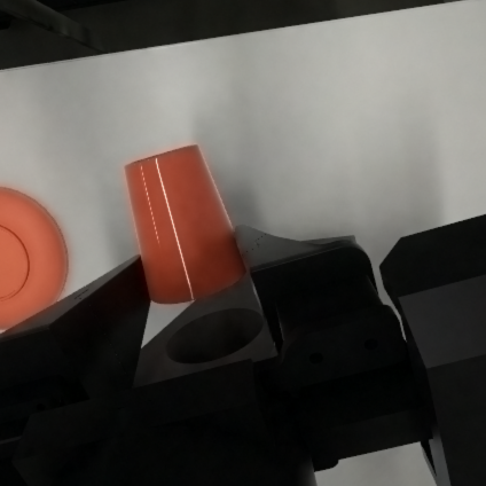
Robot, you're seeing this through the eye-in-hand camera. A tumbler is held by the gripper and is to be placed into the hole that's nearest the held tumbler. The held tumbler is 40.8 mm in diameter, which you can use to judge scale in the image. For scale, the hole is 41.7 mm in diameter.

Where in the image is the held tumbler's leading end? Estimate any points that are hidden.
(199, 280)
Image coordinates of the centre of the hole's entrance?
(214, 333)
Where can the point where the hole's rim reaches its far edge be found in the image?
(208, 313)
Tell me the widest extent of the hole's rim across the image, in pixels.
103
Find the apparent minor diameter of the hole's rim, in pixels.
45
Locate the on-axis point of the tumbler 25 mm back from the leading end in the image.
(181, 221)
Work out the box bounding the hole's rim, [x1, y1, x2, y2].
[165, 308, 263, 363]
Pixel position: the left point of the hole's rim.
(165, 350)
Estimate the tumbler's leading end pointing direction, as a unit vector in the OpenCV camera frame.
[0.28, 0.96, 0.06]
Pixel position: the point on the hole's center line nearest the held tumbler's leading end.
(197, 279)
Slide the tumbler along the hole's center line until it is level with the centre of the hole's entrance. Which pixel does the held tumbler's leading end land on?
(216, 335)
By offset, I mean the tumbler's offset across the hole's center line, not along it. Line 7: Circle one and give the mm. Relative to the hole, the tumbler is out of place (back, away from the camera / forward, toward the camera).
Forward, toward the camera, 2 mm
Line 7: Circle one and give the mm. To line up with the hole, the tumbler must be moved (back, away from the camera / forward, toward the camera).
Back, away from the camera, 2 mm
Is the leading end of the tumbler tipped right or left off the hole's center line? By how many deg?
1° left
